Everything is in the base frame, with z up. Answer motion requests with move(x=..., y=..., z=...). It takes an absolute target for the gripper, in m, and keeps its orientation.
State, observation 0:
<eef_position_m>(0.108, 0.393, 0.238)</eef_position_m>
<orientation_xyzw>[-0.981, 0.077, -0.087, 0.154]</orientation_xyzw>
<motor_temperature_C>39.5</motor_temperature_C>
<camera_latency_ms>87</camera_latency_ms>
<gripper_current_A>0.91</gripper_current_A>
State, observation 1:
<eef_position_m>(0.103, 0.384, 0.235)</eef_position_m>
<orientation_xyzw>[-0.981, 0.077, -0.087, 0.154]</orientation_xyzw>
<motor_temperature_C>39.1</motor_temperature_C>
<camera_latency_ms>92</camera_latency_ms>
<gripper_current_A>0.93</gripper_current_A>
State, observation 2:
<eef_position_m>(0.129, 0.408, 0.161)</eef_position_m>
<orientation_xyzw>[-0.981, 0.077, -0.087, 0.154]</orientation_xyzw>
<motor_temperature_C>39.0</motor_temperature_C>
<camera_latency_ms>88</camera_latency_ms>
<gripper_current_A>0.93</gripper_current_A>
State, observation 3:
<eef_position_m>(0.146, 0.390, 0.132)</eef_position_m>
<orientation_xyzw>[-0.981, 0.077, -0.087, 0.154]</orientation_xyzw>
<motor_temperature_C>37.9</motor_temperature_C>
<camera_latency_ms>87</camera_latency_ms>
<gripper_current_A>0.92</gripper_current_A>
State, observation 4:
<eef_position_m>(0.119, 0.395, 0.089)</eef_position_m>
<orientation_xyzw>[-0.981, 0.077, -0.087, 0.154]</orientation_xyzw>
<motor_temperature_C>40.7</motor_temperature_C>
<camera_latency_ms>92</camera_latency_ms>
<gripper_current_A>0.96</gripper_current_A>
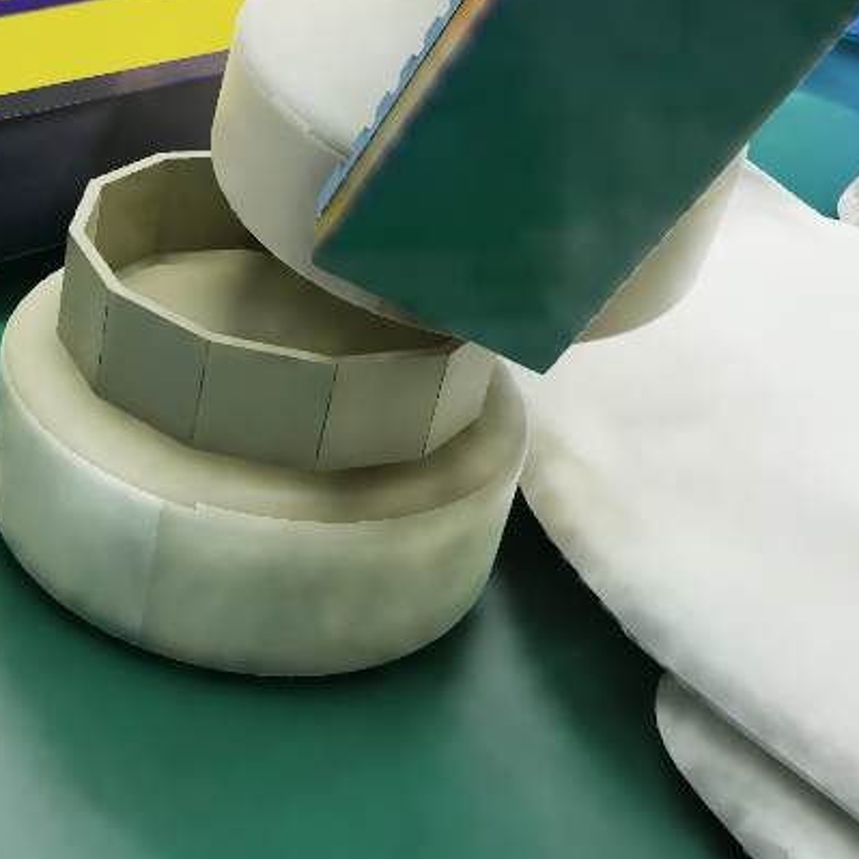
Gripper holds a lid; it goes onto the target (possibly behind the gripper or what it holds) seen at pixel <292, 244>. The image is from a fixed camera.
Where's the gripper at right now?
(0.119, 0.395, 0.089)
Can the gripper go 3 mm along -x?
move(x=0.116, y=0.395, z=0.089)
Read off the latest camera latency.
92 ms
